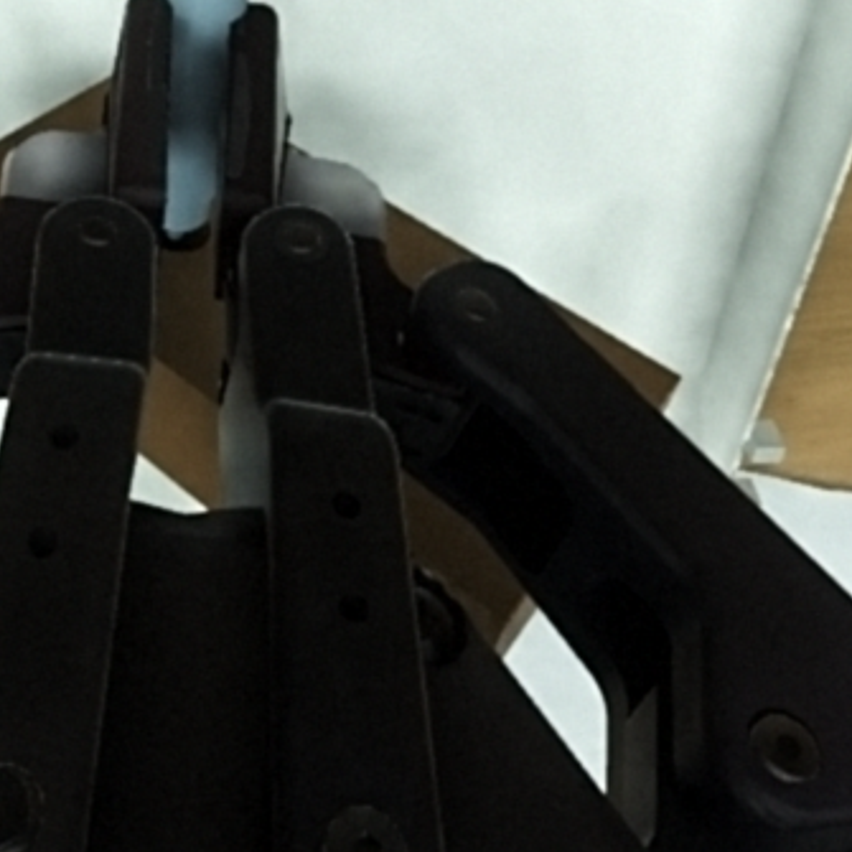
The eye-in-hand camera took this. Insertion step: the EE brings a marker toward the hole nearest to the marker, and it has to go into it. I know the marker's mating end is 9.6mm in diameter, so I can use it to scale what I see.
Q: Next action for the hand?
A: Swing the marker's tail end 6 degrees farther from the camera, pivoting on its leading end. Move the marker 2.1 mm farther from the camera. Then guide it straight in.
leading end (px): [174, 235]
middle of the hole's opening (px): [177, 228]
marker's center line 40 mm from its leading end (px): [200, 43]
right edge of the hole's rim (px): [211, 233]
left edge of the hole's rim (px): [143, 222]
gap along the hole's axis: 0.3 mm
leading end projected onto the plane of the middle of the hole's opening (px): [174, 237]
